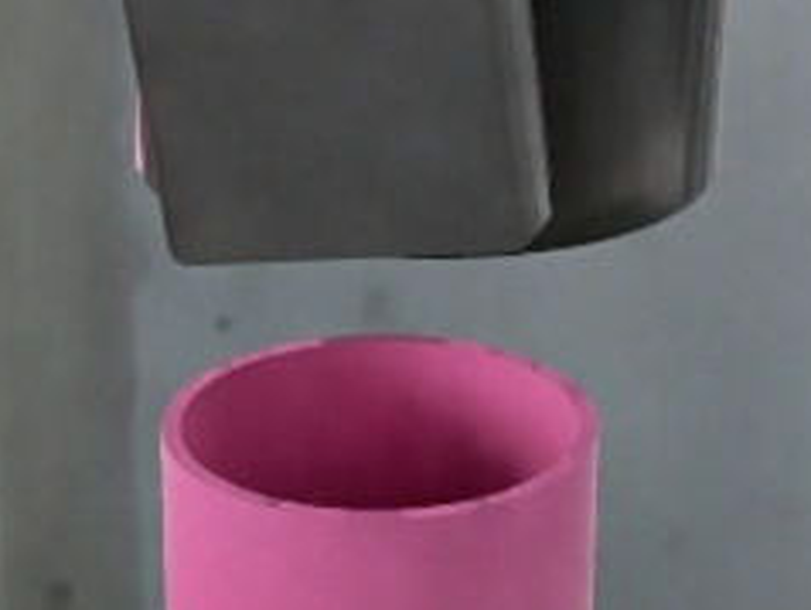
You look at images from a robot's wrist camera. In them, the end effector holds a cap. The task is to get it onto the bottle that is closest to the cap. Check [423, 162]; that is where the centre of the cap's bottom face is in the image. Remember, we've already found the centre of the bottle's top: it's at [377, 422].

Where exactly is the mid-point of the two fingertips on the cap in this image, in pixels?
[457, 102]
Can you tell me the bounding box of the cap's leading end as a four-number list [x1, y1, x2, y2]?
[137, 76, 717, 260]
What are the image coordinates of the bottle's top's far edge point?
[378, 333]
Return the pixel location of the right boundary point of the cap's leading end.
[717, 163]
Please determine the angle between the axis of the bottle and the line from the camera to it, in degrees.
65°
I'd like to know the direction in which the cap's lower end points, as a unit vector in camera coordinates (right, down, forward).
[0.05, 0.91, 0.42]
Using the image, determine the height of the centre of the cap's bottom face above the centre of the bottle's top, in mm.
18.5 mm
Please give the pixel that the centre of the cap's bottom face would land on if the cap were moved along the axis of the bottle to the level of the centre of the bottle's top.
[421, 429]
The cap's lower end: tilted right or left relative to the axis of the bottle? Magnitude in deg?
left, 1°
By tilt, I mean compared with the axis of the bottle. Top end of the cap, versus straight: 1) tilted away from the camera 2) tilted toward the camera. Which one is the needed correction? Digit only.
2
